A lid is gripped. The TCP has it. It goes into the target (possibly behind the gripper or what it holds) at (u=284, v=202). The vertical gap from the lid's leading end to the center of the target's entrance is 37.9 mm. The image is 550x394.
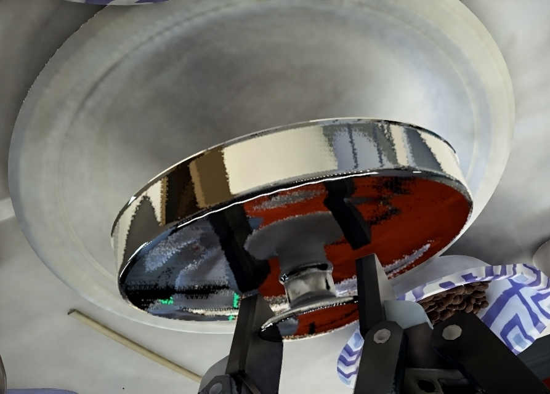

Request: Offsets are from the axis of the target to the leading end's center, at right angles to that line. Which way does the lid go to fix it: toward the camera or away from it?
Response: Away from the camera, 28 mm.
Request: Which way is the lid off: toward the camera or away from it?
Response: Toward the camera, 28 mm.
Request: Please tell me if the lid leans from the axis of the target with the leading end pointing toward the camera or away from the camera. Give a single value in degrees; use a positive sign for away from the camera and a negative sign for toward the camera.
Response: -18
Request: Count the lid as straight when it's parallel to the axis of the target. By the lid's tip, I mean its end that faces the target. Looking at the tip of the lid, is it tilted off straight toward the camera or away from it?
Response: Toward
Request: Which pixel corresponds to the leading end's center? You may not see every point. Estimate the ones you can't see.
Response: (293, 221)
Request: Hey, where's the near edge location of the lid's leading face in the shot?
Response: (264, 128)
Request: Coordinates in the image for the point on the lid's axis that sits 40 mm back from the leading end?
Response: (318, 323)
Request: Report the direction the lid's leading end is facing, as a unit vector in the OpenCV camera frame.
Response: [-0.24, -0.87, 0.43]
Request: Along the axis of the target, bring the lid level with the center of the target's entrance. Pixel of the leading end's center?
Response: (274, 158)
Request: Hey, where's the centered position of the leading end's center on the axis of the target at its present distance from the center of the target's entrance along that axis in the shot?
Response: (301, 264)
